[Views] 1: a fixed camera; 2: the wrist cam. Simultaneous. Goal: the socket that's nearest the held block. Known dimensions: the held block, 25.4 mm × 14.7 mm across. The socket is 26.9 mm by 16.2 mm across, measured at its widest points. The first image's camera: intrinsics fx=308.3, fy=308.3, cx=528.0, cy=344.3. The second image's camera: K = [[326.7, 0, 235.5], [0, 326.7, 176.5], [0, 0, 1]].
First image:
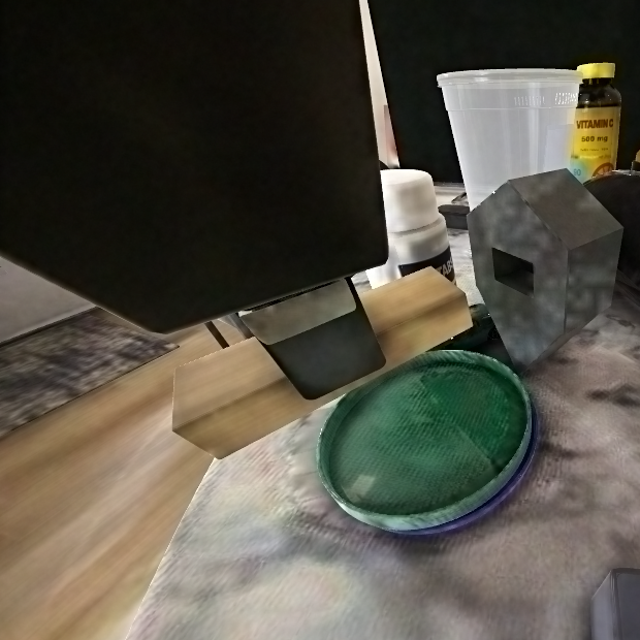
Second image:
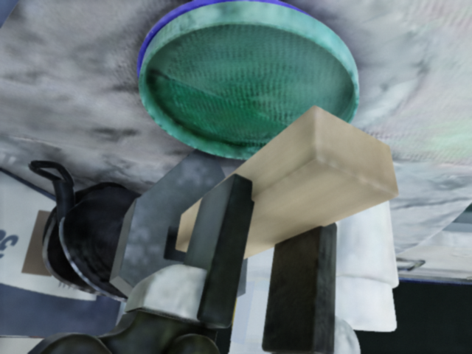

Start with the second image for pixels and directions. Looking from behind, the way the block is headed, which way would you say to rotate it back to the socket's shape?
Counterclockwise.
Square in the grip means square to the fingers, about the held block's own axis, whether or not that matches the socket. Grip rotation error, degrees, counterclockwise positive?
+5°
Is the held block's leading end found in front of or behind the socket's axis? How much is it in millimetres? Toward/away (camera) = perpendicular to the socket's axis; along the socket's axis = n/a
in front, 6 mm
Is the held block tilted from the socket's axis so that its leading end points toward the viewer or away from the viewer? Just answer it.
toward
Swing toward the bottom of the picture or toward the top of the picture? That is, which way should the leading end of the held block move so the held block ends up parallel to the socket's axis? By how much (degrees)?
up, 2°
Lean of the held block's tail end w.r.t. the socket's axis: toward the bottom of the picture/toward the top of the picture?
up
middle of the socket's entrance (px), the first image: (512, 272)
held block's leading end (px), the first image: (452, 295)
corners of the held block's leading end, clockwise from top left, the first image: (430, 265), (466, 292), (474, 326), (440, 297)
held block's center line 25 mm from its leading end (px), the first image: (386, 325)
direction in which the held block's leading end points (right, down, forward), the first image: [0.77, -0.47, 0.43]
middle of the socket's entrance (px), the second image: (192, 246)
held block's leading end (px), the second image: (207, 239)
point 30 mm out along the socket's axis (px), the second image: (216, 234)
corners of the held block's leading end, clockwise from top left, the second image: (181, 214), (235, 230), (232, 264), (174, 249)
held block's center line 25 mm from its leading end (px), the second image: (239, 220)
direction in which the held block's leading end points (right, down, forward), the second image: [-0.51, 0.41, 0.76]
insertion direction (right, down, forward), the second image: [-0.44, 0.35, 0.83]
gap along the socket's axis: 34 mm
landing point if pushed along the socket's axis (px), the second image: (181, 252)
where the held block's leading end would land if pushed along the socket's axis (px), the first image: (519, 267)
